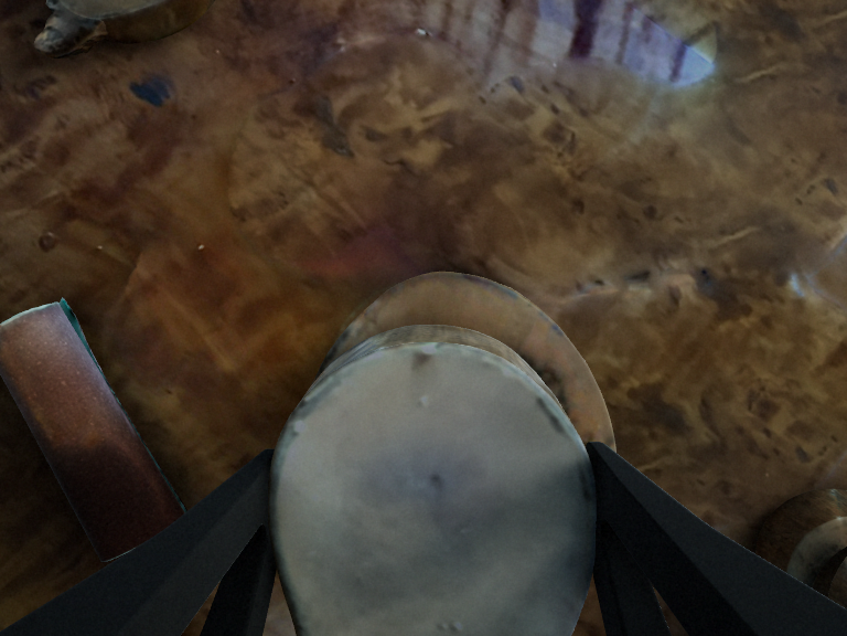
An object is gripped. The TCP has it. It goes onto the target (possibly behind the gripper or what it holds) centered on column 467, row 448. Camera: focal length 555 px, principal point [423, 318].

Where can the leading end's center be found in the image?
[423, 495]

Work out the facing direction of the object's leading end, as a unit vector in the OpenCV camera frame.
[0.03, -0.04, 1.00]

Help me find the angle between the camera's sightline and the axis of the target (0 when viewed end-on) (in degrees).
16 degrees

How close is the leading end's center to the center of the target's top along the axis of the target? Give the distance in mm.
3.9 mm

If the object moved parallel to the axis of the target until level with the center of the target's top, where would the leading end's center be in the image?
[422, 489]

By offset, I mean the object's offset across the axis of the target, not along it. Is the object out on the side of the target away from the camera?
Yes

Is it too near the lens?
No

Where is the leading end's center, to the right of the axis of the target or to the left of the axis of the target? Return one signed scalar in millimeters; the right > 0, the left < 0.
-13.0

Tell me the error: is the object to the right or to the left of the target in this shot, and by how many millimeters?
To the left, 13.0 millimeters

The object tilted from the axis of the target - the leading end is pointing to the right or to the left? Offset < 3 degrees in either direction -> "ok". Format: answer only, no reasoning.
right

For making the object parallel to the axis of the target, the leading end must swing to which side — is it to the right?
no
